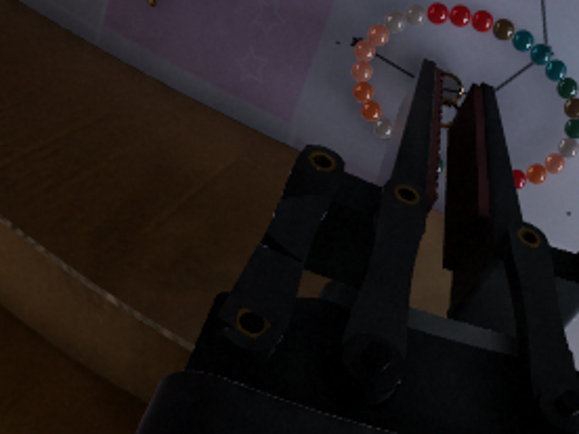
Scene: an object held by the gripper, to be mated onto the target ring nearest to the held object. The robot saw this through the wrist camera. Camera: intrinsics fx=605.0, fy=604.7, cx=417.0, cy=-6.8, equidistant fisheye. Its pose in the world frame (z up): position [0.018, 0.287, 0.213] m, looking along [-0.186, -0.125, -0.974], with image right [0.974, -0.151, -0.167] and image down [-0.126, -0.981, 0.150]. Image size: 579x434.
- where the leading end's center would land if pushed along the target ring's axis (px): x=444, y=100
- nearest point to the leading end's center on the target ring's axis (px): x=441, y=101
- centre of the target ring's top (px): x=445, y=91
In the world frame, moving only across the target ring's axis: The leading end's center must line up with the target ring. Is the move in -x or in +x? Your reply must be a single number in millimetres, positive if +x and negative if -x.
0.7
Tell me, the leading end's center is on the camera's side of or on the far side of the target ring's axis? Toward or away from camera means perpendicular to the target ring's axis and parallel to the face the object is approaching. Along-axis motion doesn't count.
far side
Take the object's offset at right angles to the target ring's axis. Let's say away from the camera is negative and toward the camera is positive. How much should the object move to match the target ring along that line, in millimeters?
+3.3 mm
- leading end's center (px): x=440, y=110
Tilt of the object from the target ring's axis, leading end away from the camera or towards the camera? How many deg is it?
Hard to tell from this view: probably between 27° towards and 16° away. A closer look or another angle would help.
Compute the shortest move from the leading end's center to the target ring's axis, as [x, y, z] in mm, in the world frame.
[0.7, 3.4, 0.0]
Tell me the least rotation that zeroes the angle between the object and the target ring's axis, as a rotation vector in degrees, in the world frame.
[-15, -2, 0]
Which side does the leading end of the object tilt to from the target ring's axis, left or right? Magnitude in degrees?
Can't tell exactly from this view: somewhere between 20° left and 22° right. I'd look again from closer, or from another side.
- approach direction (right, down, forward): [0.17, -0.15, 0.97]
